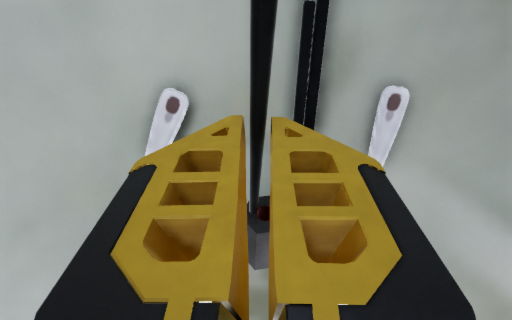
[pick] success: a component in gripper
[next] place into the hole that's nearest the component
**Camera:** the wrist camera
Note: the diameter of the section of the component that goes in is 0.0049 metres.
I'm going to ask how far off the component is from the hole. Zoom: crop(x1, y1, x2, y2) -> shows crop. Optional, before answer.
crop(200, 130, 300, 230)
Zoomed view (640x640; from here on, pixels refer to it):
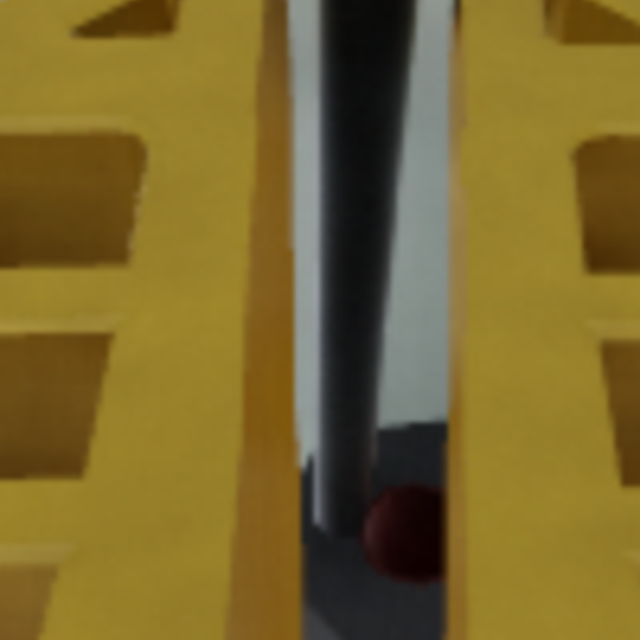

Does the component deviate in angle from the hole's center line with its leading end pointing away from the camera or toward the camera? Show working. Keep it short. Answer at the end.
Leading end at (341, 520)
50 mm back along its center line: (361, 136)
If it were straight, that would be at (359, 59)
The difference has a component of 70.8 px toward the camera
At about 11.12 px/mm, that's 70.8 / 11.12 = 6.4 mm
Its back end leans asin(6.4 / 50) = 7° that way, so its leading end points away from the camera
So: away
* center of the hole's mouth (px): (418, 533)
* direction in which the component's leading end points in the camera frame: [-0.03, 0.60, 0.80]
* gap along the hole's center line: 1.4 mm
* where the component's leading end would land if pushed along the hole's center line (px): (341, 530)
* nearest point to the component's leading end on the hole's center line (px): (419, 523)
